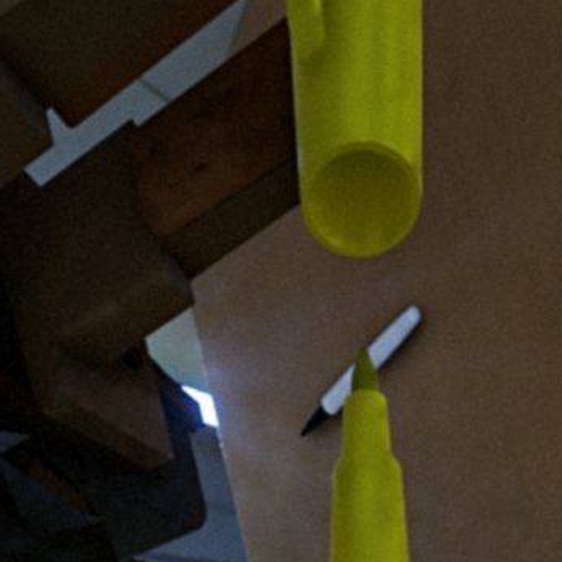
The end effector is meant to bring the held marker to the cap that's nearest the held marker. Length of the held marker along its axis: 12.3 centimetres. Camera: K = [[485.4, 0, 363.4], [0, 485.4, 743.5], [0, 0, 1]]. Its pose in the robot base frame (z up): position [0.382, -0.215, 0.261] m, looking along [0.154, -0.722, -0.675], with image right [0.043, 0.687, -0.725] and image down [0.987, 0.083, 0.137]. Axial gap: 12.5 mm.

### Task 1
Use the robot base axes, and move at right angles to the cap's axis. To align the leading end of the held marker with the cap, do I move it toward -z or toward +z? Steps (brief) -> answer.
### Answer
Move to the right ≈ 0.2 mm, along [0.01, 0.70, -0.71]
Move further from the camera ≈ -3.2 mm, along [0.01, -0.71, -0.70]
z: 0.2 × -0.71 + -3.2 × -0.7 = 2.1 mm
Answer: +z

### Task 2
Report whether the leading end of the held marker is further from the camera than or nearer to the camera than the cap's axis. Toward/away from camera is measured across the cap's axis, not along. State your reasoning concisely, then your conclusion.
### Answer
Leading end at [363, 350], cap at [360, 206]
Gap along the axis ≈ 12.5 mm
Pushed straight in, it lands at [360, 232]
Its miss has a component of 26.0 px further from the camera
Scale that way ≈ 8.17 px/mm
Offset = 26.0 / 8.17 = 3.2 mm
Answer: Further

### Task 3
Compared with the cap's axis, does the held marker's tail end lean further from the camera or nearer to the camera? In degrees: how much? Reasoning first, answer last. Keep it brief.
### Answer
Leading end at [363, 350]
20 mm back along its center line: [368, 522]
If it were straight, that would be at [368, 525]
The difference has a component of 2.8 px nearer to the camera
At about 2.43 px/mm, that's 2.8 / 2.43 = 1.2 mm
Its tail end leans asin(1.2 / 20) = 3° that way, so its leading end points further from the camera
Answer: Nearer, 3 degrees

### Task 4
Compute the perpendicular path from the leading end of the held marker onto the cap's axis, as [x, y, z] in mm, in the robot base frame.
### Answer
[0.0, 2.4, 2.1]

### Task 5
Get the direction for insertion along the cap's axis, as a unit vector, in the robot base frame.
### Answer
[-1.00, 0.00, -0.02]

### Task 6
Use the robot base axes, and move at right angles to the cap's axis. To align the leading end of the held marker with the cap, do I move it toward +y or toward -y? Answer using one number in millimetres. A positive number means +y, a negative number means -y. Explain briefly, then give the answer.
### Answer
Move to the right ≈ 0.2 mm, along [0.01, 0.70, -0.71]
Move further from the camera ≈ -3.2 mm, along [0.01, -0.71, -0.70]
y: 0.2 × 0.7 + -3.2 × -0.71 = 2.4 mm
Answer: 2.4
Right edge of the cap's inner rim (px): [413, 203]
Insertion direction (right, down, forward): [-0.03, -0.99, -0.14]
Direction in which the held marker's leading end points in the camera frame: [-0.03, -1.00, -0.09]
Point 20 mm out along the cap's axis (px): [366, 404]
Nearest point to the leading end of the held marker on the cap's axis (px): [364, 331]
